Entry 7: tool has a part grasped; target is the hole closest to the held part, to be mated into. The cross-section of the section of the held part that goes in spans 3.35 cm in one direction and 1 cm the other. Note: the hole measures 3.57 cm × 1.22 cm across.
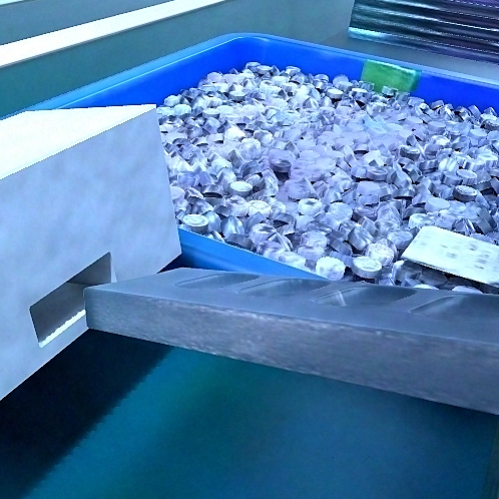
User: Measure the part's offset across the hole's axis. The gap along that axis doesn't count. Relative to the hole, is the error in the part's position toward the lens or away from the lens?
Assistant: Toward the lens
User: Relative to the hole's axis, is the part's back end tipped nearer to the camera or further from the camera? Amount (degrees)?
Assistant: 15 degrees nearer
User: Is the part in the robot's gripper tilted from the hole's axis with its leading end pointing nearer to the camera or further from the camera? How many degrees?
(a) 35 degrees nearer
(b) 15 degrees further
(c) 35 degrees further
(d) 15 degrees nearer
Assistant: b
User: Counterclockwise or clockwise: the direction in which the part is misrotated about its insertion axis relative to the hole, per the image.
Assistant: clockwise
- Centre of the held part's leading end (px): (137, 295)
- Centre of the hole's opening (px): (77, 296)
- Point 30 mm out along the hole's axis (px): (167, 308)
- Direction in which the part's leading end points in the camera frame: [-0.68, -0.06, 0.73]
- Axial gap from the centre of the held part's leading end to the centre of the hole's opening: 21.1 mm
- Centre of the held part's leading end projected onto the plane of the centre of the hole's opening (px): (74, 287)
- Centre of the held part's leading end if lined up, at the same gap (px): (139, 305)
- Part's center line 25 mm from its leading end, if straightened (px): (222, 306)
